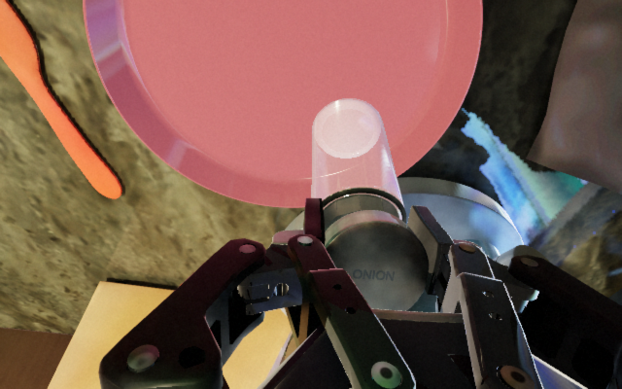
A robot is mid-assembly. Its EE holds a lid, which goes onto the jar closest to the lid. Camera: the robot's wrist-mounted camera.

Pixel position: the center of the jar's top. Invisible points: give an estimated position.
[360, 240]
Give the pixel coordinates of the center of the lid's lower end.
[367, 259]
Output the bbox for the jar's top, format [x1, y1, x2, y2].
[317, 210, 403, 266]
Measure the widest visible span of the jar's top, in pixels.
86 px
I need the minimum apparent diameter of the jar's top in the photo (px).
55 px
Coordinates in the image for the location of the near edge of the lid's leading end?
[358, 210]
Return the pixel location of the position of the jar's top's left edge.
[317, 245]
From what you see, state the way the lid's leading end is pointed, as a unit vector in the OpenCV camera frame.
[-0.03, -0.27, 0.96]
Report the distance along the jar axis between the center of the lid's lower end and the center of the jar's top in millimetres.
11 mm
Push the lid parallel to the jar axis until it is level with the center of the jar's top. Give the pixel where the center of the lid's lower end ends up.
[364, 239]
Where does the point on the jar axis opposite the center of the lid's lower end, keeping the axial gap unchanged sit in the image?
[362, 260]
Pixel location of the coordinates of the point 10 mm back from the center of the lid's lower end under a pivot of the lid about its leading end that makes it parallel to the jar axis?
[370, 280]
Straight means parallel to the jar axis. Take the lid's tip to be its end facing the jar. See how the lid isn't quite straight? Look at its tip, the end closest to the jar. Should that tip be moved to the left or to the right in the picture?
Right
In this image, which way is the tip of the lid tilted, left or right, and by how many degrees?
Left, 6 degrees
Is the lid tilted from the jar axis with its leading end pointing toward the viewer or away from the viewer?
away
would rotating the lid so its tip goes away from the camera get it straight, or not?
no
